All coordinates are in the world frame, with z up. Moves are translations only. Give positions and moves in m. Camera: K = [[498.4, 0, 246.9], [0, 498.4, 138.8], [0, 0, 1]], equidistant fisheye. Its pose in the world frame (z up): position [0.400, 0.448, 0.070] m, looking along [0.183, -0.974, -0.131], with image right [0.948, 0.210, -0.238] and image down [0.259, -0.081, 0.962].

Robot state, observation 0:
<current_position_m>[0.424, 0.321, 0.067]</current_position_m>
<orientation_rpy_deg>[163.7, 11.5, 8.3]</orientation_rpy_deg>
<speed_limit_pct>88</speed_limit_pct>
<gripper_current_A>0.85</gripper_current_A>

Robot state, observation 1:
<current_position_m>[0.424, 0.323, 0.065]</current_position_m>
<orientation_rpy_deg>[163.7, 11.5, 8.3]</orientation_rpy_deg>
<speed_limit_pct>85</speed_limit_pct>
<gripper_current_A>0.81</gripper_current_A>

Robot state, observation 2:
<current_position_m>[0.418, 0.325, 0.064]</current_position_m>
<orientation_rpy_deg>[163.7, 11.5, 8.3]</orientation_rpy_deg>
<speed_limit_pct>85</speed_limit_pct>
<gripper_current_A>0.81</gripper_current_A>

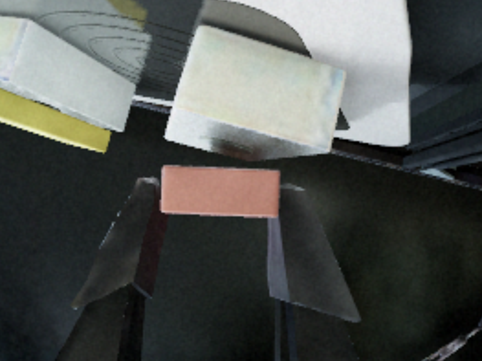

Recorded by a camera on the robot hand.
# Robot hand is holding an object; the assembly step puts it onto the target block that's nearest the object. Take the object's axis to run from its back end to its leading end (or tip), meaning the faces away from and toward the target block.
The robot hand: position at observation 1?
[0.424, 0.323, 0.065]

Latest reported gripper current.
0.81 A
